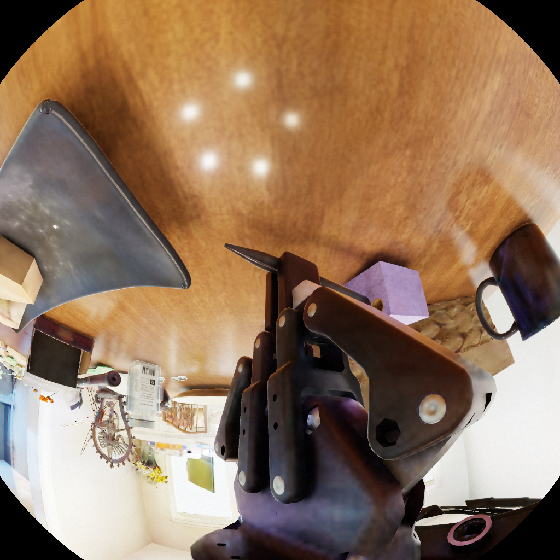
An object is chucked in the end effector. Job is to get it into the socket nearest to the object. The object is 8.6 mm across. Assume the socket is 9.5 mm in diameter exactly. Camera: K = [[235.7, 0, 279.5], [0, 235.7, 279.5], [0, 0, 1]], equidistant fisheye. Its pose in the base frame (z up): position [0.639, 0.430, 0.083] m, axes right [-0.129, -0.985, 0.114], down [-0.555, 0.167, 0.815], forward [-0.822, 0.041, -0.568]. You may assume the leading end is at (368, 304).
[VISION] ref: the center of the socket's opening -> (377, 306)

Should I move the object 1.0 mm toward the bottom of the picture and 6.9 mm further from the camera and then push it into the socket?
No. That move goes the wrong way. Swing the object's rear end 12° toward the bottom of the picture and 3° further from the camera, pivoting on its leading end. Move the object 1.0 mm toward the bottom of the picture and 6.9 mm nearer to the camera. Then slide it straight in.
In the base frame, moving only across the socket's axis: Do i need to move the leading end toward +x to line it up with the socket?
Yes
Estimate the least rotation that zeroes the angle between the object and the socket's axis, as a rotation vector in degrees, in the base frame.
[7, -4, 9]
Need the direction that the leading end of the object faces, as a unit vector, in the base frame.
[-0.62, -0.77, 0.14]
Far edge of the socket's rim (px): (372, 306)
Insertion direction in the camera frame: [0.92, 0.13, 0.37]
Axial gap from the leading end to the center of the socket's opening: 2.6 mm
